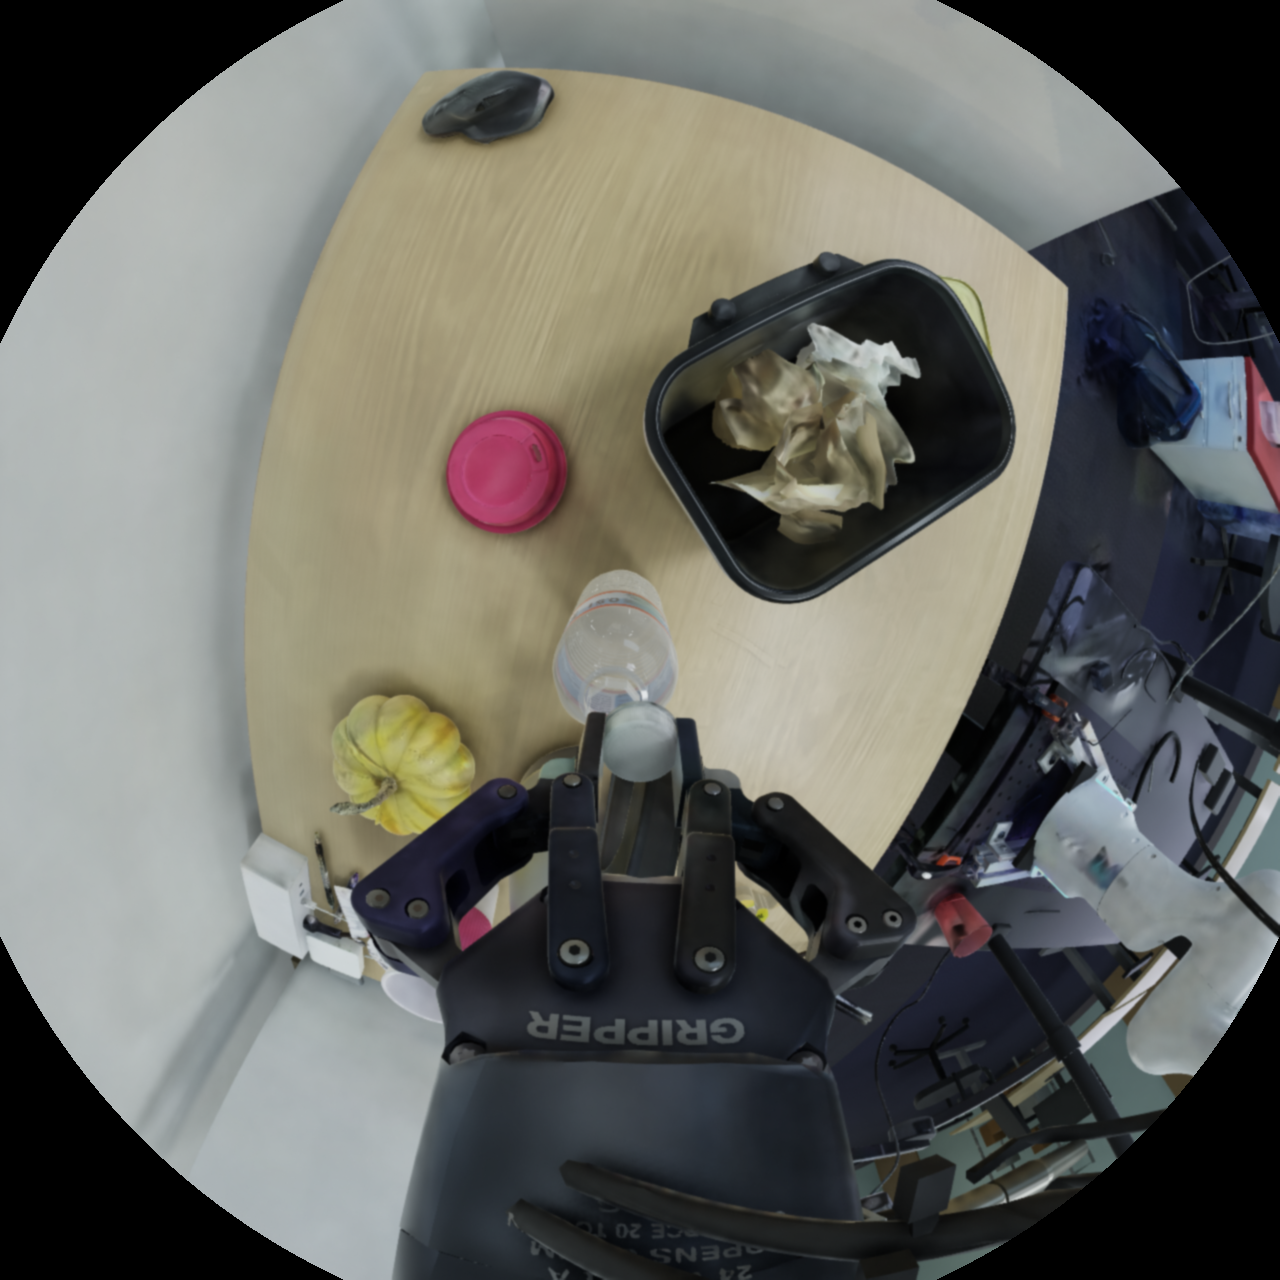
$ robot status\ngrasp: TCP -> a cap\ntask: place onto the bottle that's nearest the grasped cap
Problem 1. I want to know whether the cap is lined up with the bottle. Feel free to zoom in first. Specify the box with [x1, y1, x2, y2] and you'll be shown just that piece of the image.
[570, 630, 770, 830]
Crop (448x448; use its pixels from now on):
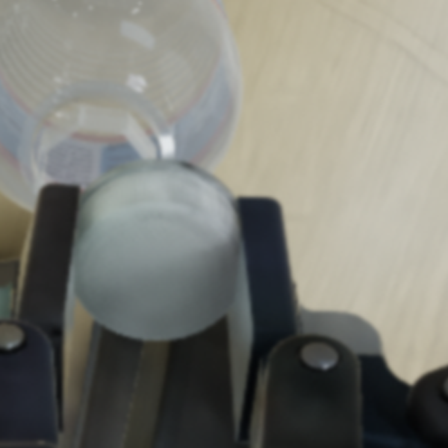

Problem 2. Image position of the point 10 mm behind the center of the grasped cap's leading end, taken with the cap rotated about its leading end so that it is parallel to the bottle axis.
(158, 261)

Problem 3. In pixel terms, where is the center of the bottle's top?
(94, 178)

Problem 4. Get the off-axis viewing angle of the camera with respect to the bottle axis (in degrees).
25

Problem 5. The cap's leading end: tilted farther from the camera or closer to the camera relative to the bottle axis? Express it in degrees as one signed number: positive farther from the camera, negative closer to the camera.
-7

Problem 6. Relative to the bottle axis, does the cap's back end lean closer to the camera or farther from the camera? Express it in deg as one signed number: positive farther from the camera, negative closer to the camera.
7

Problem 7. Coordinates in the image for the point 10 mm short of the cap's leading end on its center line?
(157, 268)

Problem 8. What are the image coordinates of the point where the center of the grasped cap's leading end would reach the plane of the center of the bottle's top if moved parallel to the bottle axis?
(154, 171)

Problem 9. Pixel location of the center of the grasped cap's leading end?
(157, 232)

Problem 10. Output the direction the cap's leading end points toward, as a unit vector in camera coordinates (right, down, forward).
[0.00, -0.40, 0.92]

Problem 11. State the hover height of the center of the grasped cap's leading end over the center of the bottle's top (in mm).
25

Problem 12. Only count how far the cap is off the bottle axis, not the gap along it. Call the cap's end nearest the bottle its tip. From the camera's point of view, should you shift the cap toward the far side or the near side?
The far side

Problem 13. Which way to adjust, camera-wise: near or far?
Far.
